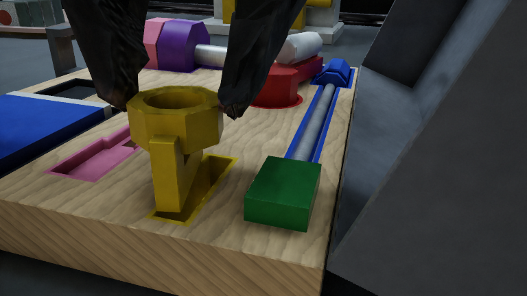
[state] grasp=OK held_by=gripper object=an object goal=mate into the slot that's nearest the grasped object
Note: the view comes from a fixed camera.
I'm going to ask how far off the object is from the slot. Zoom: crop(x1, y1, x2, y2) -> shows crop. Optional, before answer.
crop(70, 40, 280, 250)
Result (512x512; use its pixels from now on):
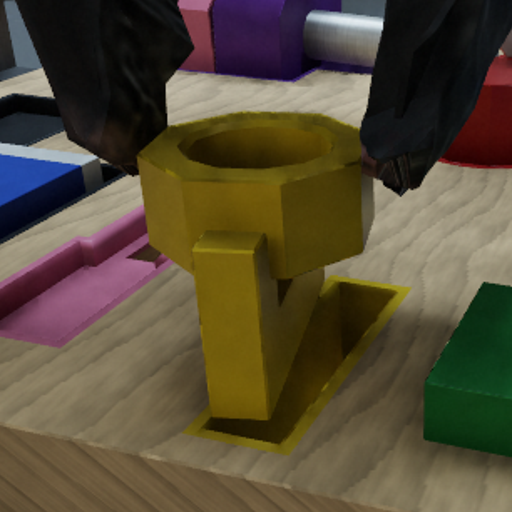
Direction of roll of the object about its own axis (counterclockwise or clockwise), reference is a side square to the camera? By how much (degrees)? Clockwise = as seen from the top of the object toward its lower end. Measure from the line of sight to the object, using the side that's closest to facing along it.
clockwise, 15°
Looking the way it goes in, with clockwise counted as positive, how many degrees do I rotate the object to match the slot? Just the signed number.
+14
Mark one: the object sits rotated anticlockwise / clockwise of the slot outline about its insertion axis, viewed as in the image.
anticlockwise
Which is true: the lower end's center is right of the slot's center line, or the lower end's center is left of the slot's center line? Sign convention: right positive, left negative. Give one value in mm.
-5
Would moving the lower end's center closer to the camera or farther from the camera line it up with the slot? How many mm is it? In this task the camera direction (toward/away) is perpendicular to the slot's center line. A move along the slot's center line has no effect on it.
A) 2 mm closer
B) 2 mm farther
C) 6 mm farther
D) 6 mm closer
A
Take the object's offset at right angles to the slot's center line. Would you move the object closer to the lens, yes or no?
Yes
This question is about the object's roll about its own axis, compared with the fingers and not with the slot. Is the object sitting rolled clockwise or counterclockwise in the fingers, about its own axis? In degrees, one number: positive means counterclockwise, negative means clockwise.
8
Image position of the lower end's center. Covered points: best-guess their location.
(275, 340)
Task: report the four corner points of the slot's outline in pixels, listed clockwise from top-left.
(337, 282), (396, 291), (280, 442), (205, 426)
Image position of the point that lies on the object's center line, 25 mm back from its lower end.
(261, 165)
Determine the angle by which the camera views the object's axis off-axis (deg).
59°
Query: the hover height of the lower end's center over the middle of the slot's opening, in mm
1 mm
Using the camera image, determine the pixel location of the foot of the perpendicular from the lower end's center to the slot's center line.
(313, 345)
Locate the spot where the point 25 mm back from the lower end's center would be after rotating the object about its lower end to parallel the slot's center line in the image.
(262, 165)
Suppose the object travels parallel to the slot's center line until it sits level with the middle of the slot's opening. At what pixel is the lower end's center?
(276, 344)
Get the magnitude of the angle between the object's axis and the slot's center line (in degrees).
0°
